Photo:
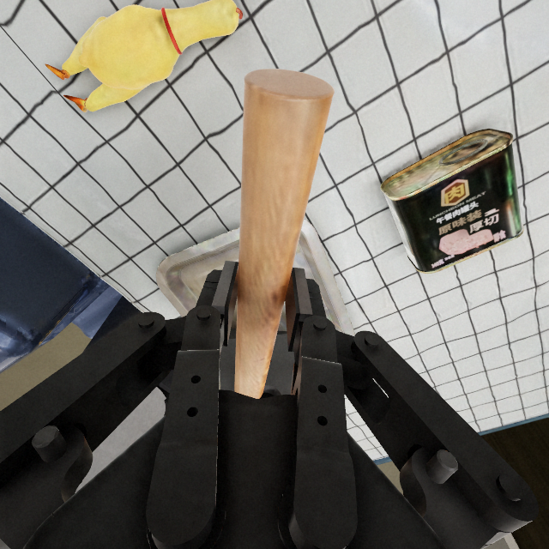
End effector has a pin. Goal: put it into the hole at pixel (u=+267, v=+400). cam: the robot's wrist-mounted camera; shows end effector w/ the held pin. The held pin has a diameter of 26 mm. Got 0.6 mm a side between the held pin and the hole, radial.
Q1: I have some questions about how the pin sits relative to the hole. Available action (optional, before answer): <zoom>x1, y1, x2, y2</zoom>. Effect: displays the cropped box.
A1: <zoom>180, 320, 310, 450</zoom>
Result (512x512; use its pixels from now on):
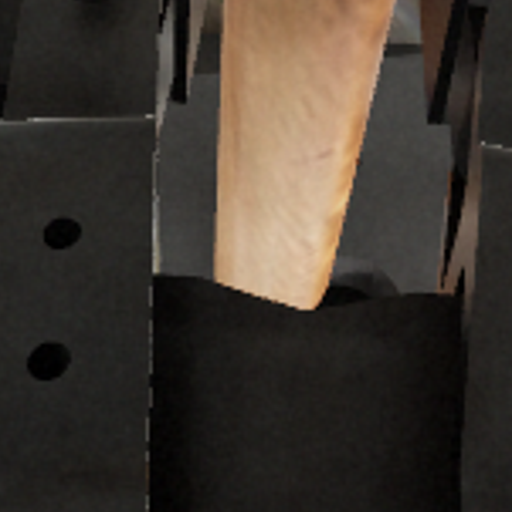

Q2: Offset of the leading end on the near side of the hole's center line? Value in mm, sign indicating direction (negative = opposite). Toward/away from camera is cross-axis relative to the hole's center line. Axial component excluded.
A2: -0.8

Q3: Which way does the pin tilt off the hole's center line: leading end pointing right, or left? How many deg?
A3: right, 1°

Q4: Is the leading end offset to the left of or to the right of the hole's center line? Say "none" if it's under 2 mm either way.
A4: left
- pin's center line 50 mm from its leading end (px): [285, 175]
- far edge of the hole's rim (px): [361, 259]
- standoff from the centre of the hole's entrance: 14.0 mm
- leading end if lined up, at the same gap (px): [354, 295]
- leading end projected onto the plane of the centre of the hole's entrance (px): [268, 288]
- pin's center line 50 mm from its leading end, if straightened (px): [290, 174]
